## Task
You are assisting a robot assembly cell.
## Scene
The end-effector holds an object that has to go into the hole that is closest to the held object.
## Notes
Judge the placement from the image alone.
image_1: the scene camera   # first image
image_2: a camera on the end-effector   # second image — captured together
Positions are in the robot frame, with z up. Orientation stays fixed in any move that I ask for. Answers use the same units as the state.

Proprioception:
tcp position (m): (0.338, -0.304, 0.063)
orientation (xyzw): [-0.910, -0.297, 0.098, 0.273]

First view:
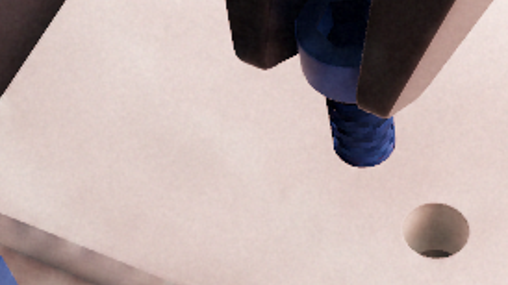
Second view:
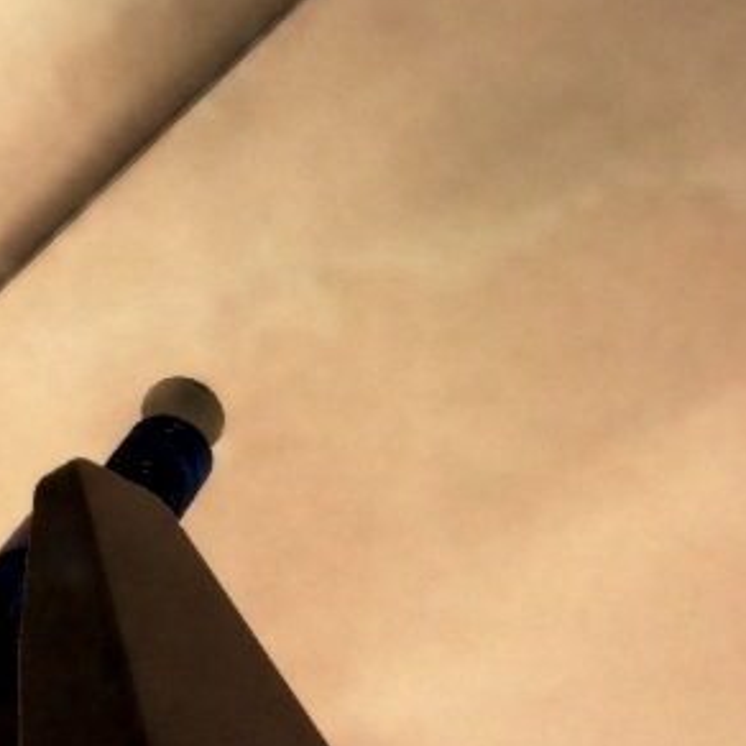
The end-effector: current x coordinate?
0.338 m
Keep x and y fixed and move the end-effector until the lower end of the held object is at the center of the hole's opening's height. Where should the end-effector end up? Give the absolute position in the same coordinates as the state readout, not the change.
(0.338, -0.304, 0.042)
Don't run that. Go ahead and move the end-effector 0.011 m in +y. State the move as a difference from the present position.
(0.000, 0.011, 0.000)
